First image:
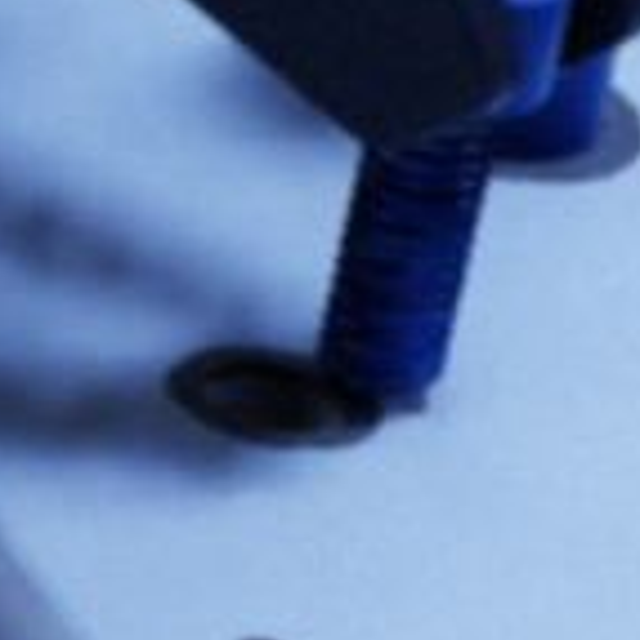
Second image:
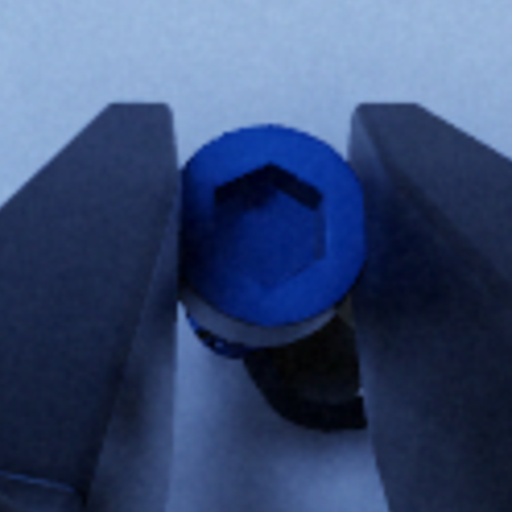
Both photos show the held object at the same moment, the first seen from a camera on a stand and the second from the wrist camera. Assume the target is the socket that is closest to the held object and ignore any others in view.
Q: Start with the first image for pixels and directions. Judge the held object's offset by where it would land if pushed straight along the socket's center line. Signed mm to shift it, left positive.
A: 5.8 mm

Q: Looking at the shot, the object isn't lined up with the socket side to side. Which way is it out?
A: Right

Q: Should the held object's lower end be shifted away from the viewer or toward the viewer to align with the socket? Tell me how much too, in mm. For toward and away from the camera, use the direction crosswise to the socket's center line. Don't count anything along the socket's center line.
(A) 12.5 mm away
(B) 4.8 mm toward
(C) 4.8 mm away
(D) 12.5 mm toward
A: B

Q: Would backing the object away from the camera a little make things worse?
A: Yes

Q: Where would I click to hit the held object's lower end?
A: x=378, y=365

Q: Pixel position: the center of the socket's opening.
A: x=275, y=396

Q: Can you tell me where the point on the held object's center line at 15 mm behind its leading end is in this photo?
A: x=427, y=150

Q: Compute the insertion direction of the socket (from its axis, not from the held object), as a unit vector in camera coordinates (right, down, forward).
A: [-0.22, 0.89, 0.39]

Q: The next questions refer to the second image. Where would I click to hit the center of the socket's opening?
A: x=327, y=344

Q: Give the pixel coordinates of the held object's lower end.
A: x=236, y=304

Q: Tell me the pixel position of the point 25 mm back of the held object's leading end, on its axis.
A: x=265, y=234

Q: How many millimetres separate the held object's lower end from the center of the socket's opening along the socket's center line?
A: 1.1 mm

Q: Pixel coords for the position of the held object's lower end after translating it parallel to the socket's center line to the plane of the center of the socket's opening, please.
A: x=235, y=307

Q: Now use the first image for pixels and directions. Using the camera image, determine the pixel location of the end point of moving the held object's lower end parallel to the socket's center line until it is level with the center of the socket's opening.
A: x=375, y=381

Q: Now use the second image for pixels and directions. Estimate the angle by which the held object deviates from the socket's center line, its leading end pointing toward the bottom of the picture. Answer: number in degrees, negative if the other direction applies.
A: 0

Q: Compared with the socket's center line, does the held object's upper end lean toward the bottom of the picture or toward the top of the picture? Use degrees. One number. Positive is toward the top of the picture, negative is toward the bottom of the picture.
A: 0
